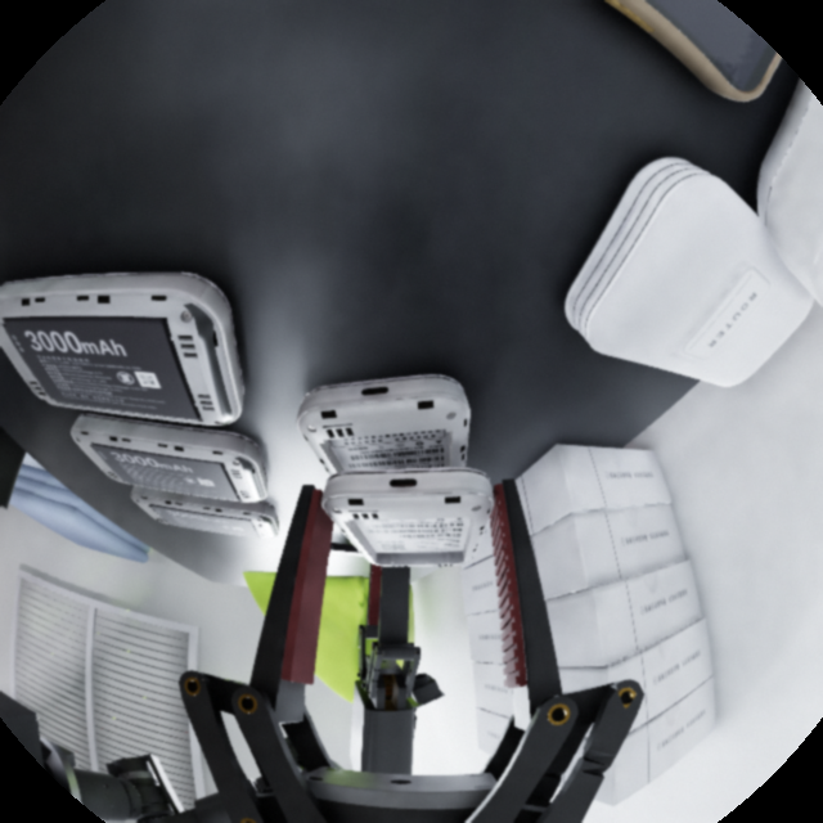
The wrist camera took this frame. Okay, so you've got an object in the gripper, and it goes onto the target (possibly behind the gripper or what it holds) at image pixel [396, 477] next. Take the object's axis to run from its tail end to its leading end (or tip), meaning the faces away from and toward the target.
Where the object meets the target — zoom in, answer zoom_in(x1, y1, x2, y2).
zoom_in(310, 330, 600, 620)
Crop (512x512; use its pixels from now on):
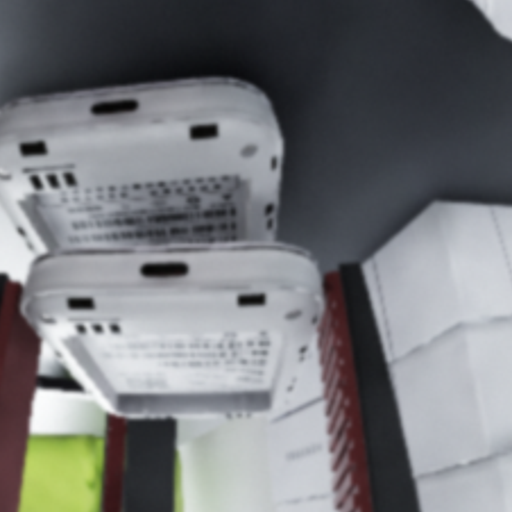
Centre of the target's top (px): (152, 260)
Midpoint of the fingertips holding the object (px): (173, 289)
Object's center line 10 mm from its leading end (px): (184, 365)
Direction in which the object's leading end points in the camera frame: [0.00, -0.80, 0.60]
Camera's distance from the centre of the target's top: 15.9 cm
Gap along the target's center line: 13.6 mm
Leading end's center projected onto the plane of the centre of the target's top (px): (181, 283)
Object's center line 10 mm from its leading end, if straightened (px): (187, 365)
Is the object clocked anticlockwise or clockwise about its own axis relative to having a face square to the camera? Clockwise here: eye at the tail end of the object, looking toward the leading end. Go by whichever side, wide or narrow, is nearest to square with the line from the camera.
Anticlockwise
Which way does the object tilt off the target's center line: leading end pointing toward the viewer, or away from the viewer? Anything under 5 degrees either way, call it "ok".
ok
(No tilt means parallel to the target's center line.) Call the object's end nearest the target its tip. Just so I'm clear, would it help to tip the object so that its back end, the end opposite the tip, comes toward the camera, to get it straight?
No
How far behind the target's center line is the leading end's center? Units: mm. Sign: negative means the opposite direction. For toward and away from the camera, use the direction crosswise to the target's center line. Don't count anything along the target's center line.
16.8
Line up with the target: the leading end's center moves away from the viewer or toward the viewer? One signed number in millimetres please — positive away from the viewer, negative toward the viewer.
-16.8
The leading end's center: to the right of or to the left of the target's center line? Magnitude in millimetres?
Right, 7.4 mm
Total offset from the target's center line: 18.3 mm
